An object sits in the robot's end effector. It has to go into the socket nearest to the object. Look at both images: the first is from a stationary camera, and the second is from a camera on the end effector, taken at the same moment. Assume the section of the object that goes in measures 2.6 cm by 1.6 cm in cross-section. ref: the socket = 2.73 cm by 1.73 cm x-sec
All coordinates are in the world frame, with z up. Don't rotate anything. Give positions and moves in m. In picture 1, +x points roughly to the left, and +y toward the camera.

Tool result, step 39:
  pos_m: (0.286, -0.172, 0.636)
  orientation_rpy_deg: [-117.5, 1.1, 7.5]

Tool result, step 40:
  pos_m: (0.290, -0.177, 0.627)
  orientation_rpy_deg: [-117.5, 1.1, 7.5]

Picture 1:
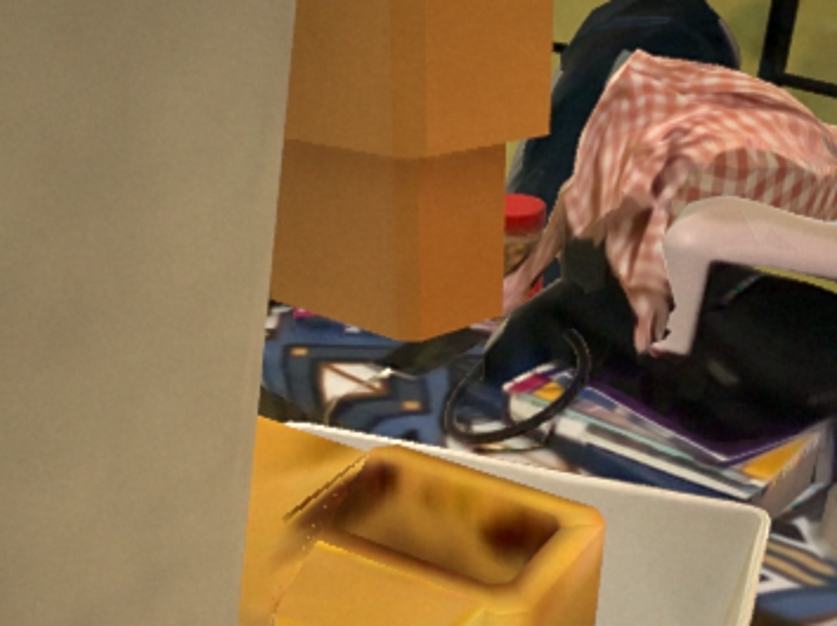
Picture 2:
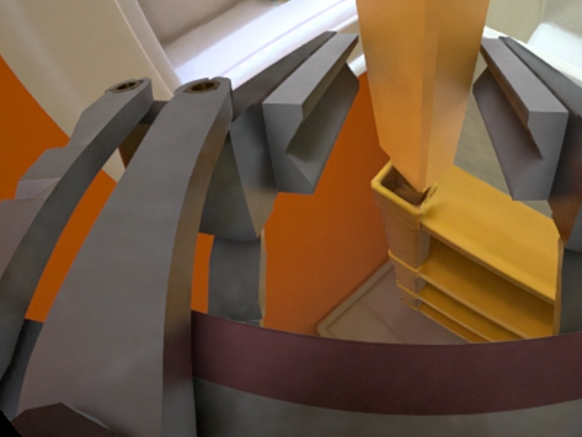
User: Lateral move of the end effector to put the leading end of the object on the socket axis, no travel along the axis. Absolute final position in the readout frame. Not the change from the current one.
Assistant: (0.283, -0.174, 0.627)
